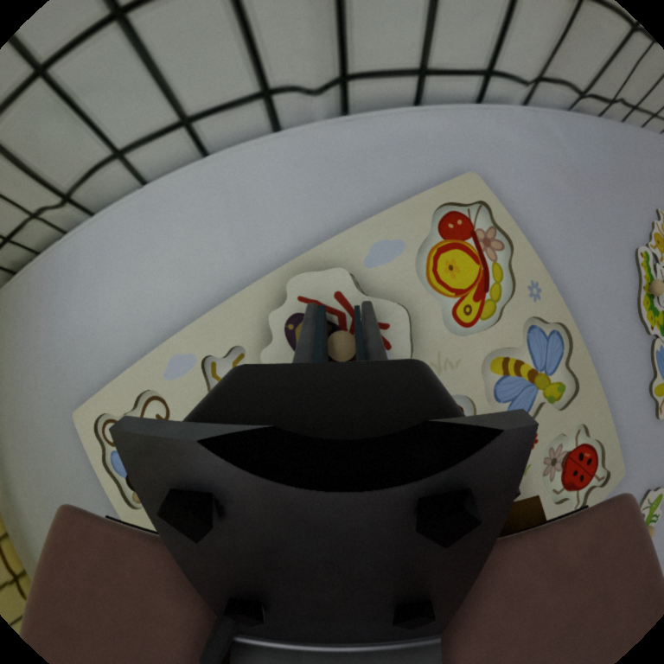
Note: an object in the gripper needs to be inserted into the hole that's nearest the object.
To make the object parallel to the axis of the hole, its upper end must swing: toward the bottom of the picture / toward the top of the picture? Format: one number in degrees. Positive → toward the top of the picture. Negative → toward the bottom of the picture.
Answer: +8
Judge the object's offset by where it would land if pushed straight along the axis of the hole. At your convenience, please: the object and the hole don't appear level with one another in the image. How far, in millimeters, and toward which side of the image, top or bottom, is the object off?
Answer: Toward the bottom, 2 mm
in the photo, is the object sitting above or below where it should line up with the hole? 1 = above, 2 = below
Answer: 2
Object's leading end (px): [335, 342]
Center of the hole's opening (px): [343, 339]
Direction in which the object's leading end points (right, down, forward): [0.04, -0.03, 1.00]
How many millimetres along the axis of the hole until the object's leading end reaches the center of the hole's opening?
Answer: Can't tell exactly when looking along the axis: about 0 to 10 mm. A look from the side would help.
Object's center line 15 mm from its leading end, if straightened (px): [333, 339]
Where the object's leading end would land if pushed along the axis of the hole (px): [336, 343]
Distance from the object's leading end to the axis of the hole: 4 mm
